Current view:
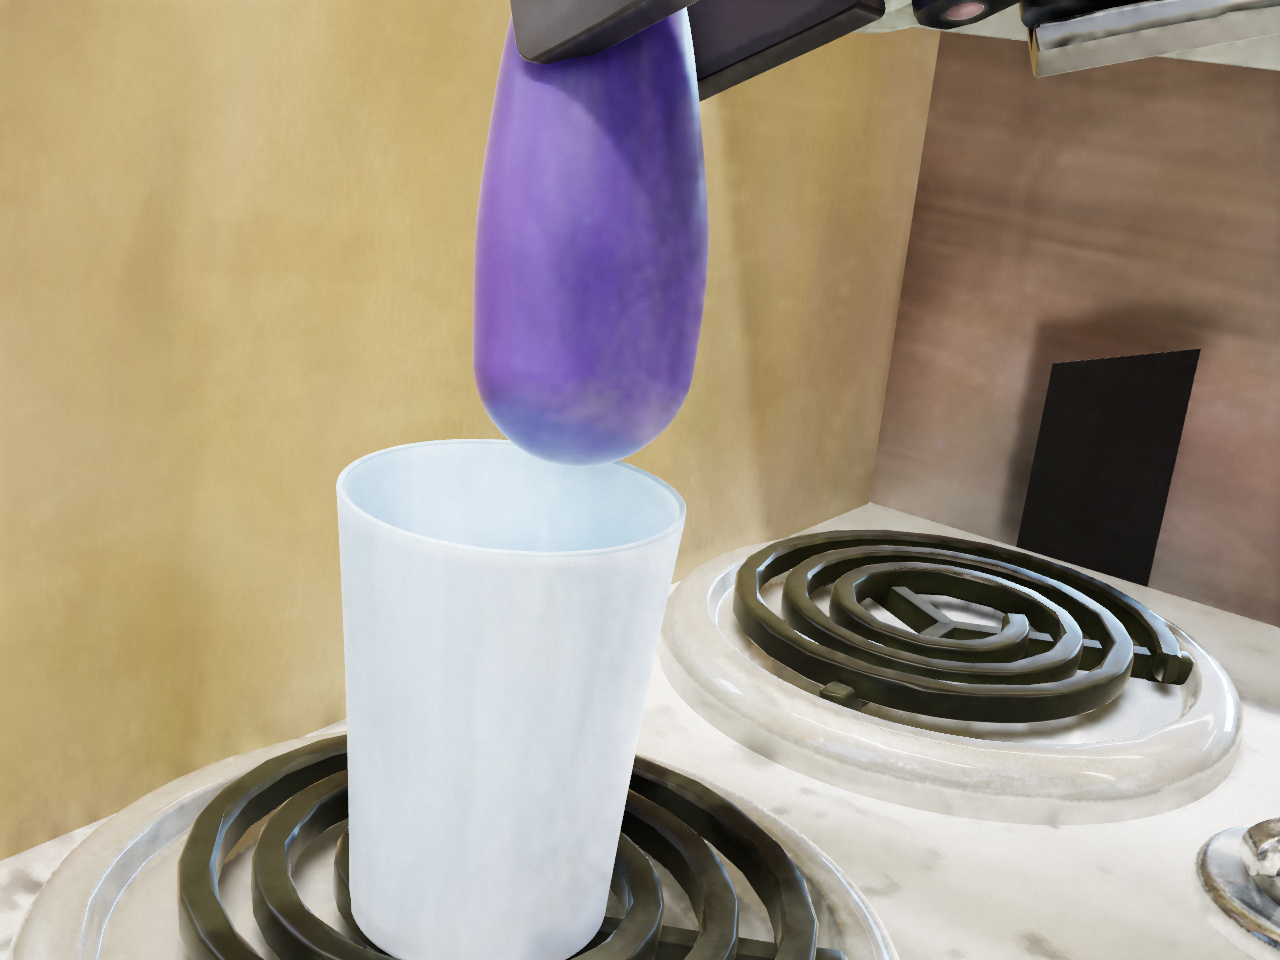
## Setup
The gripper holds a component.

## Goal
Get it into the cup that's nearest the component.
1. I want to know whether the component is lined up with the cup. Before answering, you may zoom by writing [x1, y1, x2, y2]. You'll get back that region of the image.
[300, 0, 1050, 750]
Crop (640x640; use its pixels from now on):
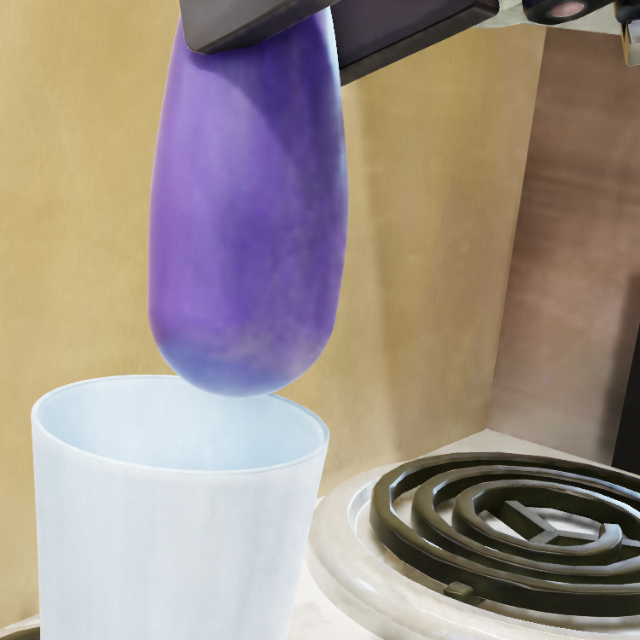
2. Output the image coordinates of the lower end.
[236, 398]
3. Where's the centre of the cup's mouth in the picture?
[182, 419]
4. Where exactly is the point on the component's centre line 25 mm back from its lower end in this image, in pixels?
[242, 241]
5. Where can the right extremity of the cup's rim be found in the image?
[324, 431]
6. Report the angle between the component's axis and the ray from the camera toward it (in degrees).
84
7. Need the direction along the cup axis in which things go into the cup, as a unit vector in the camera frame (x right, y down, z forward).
[-0.11, 0.95, 0.30]
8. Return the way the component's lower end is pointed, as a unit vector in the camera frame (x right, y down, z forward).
[-0.04, 0.99, 0.11]
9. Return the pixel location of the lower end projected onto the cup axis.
[185, 389]
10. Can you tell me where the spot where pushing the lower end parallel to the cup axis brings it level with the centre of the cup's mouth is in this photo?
[234, 427]
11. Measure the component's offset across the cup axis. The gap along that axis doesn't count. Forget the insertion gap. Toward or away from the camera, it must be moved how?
Away from the camera
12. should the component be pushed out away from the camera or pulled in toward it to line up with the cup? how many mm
pushed out away from the camera, 2.0 mm
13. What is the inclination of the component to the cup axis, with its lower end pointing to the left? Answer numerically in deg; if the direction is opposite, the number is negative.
-3
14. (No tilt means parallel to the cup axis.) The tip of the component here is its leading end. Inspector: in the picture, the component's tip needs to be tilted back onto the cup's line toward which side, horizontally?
Left
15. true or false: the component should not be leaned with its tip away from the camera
false
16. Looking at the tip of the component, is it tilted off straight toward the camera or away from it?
Toward
